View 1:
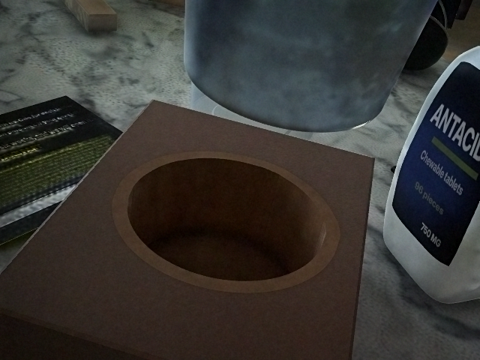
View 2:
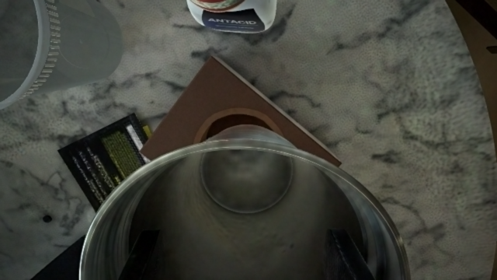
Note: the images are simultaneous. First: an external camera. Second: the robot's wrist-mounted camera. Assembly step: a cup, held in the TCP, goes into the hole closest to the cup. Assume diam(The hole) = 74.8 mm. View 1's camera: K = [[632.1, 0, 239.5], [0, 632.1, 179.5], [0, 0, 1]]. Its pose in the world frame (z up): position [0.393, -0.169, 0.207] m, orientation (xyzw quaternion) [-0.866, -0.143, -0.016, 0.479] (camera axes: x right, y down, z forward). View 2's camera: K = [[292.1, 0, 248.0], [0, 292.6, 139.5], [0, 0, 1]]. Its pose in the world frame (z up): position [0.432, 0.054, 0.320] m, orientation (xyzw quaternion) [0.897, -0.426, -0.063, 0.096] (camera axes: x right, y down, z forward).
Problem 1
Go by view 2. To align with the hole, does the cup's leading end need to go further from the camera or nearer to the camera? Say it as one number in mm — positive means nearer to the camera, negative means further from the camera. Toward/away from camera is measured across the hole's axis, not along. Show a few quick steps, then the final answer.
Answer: View 2: leading end at (247, 168), hole at (239, 154)
View 1: leading end at (284, 84), hole at (228, 211)
Let g be the gap along the axis, d the offset away from view 2's camera, and s the offset to the right in view 2
s ≈ 7.8 mm
In view 2 it looks 8.3 mm out along the axis: 0.28 g + 0.96 d - 0.05 s = 8.3
In view 1 it looks 43.3 mm out along the axis: 0.81 g - 0.22 d - 0.54 s = 43.3
Solving: g = 56.6 mm, d = -7.5 mm
Answer: -7.5

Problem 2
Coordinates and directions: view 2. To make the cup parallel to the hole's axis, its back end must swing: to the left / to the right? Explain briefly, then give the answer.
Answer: Leading end at (247, 168)
50 mm back along its center line: (247, 198)
If it were straight, that would be at (244, 198)
The difference has a component of 2.5 px to the right
At about 1.87 px/mm, that's 2.5 / 1.87 = 1.3 mm
Its back end leans asin(1.3 / 50) = 1° that way, so its leading end points to the left
Answer: Left

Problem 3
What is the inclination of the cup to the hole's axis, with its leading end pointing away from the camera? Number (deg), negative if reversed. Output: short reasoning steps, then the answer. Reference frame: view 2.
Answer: If it were straight, the cup would be seen about 19° from end-on
It's seen about 19° from end-on
Its back end leans 19 - 19 = 0°
Answer: 0

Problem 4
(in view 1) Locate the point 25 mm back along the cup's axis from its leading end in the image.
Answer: (303, 8)

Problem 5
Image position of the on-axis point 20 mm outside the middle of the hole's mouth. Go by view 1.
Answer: (237, 166)

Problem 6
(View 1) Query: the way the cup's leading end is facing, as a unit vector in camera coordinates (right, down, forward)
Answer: [-0.18, 0.81, 0.56]

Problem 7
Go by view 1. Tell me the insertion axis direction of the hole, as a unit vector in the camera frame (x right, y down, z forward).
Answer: [-0.16, 0.82, 0.54]

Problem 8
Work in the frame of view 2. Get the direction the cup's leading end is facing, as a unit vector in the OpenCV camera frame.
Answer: [0.00, -0.22, 0.97]

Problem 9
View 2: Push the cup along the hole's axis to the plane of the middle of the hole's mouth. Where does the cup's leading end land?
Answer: (249, 148)

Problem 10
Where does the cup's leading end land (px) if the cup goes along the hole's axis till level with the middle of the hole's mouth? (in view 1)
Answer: (253, 223)
